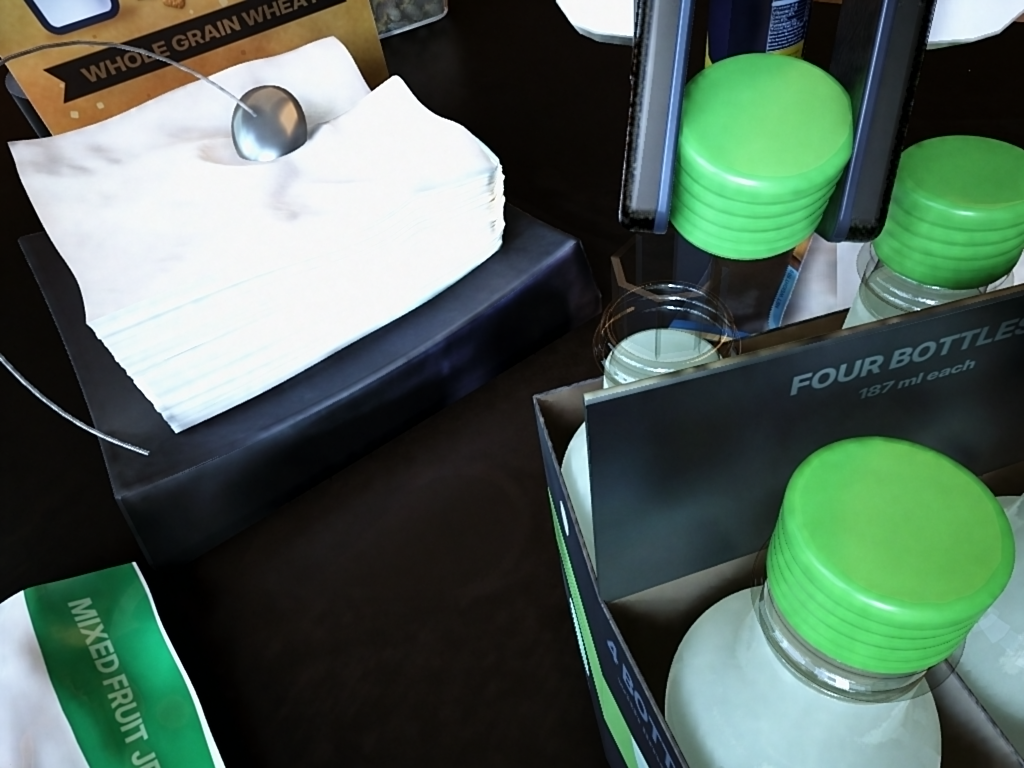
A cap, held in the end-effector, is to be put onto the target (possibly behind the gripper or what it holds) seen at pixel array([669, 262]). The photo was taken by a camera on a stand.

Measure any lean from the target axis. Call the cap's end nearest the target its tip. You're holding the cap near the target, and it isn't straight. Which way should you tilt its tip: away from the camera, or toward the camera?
toward

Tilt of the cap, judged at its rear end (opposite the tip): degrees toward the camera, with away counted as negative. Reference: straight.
16.3°

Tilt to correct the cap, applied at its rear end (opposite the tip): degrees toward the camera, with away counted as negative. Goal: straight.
-16.3°

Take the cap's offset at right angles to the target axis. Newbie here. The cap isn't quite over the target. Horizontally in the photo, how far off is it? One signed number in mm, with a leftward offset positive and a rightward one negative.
-10.6 mm

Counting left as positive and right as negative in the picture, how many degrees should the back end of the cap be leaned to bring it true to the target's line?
5.6°

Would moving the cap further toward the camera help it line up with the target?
Yes

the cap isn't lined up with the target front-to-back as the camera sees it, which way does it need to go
forward, toward the camera
